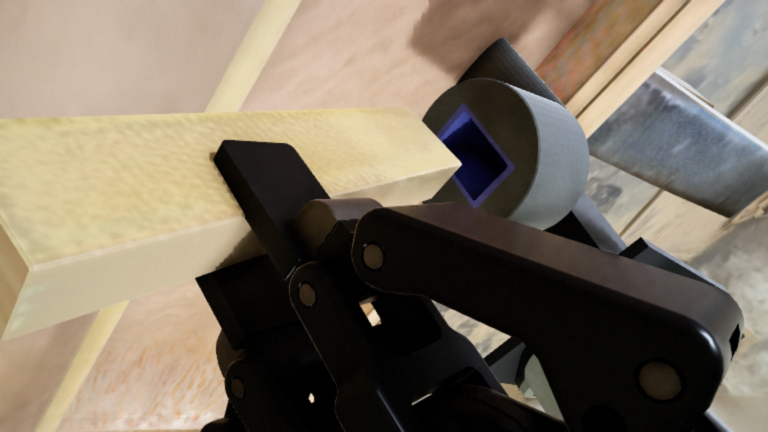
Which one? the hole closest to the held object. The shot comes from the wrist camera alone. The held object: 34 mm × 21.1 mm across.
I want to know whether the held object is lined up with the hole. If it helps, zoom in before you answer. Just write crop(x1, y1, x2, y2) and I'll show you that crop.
crop(190, 0, 610, 420)
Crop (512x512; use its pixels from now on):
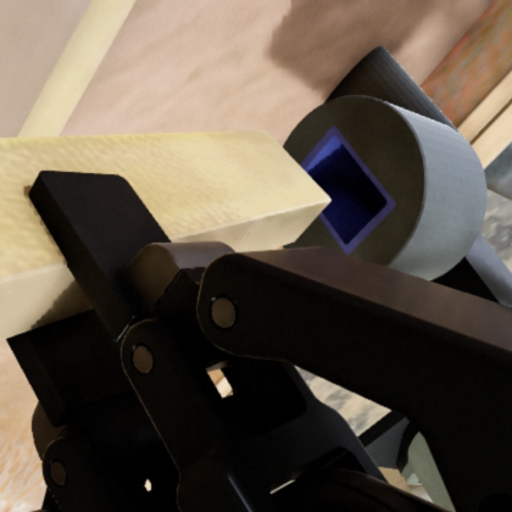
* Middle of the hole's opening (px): (340, 189)
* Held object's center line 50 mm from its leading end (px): (195, 201)
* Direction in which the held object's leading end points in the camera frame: [0.53, -0.18, 0.83]
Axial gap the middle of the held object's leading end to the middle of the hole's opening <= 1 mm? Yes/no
No
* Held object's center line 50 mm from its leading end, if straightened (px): (167, 166)
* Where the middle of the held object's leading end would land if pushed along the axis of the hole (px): (330, 195)
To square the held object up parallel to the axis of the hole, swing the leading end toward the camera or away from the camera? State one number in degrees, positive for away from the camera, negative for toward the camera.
-14
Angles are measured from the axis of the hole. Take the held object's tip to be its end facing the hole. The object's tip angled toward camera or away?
away
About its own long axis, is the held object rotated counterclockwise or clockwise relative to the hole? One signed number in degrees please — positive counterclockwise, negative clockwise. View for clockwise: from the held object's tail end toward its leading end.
0
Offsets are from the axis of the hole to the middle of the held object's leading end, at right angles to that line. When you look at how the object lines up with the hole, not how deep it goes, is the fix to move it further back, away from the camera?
No
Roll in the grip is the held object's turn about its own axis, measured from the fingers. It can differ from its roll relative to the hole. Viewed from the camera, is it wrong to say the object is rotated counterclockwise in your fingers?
Yes
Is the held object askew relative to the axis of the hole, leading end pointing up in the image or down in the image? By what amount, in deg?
Up, 9°
